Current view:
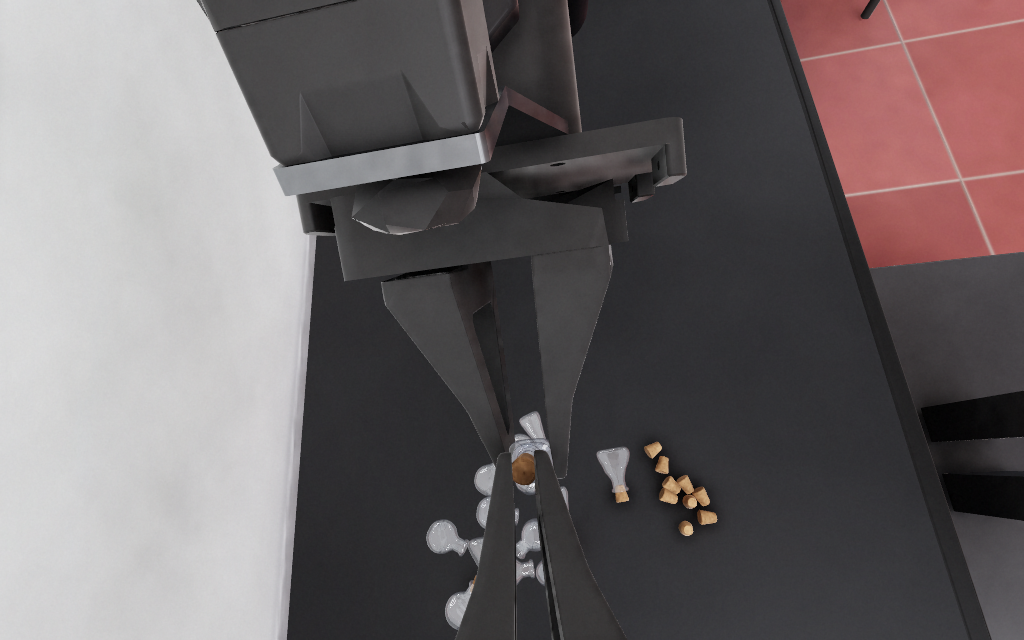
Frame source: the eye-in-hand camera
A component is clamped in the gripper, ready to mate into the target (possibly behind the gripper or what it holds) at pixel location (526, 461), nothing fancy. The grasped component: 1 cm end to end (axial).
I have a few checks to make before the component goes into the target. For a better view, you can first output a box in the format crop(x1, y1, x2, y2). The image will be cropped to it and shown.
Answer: crop(480, 400, 580, 500)
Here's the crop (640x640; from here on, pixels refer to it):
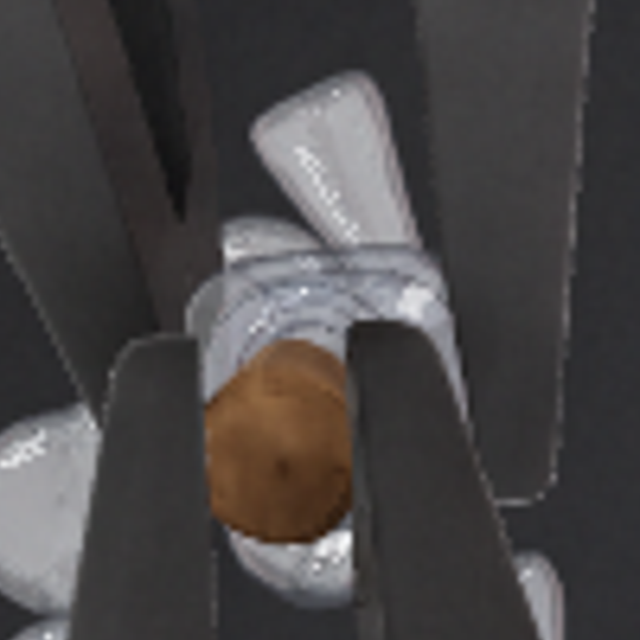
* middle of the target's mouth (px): (300, 394)
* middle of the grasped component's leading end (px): (300, 388)
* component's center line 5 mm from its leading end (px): (286, 428)
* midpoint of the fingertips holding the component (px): (273, 371)
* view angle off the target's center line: 8 deg
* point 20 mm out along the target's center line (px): (234, 393)
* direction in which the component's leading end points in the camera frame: [0.16, -0.06, 0.99]
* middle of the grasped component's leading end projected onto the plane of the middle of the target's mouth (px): (312, 388)
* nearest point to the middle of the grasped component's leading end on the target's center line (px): (287, 394)
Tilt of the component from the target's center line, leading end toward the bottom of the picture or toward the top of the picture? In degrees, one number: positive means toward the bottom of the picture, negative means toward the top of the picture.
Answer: -21
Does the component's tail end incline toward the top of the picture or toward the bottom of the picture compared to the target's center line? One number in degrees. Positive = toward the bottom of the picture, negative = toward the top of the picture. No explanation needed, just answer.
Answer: +21
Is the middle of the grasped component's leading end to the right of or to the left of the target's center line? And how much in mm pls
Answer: 0.6 mm right
